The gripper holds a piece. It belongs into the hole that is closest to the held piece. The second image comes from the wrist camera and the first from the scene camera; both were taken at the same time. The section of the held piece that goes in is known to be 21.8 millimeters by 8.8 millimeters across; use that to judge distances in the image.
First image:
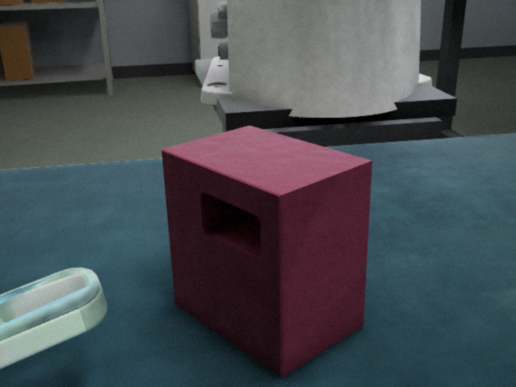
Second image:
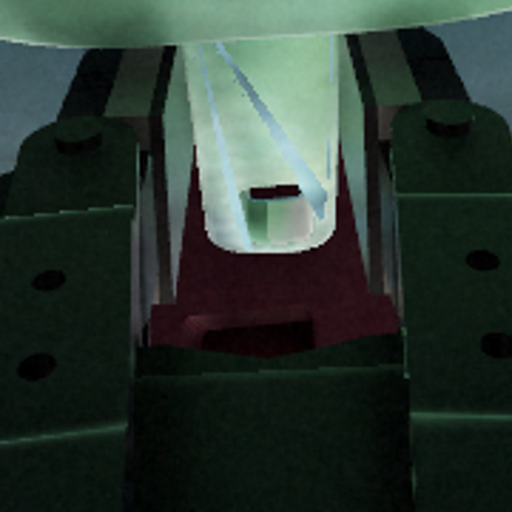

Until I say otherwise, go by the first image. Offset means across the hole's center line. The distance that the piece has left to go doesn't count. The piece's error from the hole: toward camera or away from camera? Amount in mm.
Away from camera, 17.5 mm.

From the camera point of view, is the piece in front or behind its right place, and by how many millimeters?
Behind, 17.5 mm

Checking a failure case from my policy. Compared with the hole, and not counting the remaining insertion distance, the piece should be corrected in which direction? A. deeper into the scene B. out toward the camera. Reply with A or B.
B

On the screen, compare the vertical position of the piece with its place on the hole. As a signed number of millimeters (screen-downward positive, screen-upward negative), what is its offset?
+3.0 mm

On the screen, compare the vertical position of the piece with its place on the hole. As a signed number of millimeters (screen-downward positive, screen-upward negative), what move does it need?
-3.0 mm

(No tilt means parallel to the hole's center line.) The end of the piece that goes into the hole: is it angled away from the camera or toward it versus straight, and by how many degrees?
Toward the camera, 13.4°

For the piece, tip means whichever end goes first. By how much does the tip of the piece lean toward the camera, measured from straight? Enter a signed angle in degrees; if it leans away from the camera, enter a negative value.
13.4°
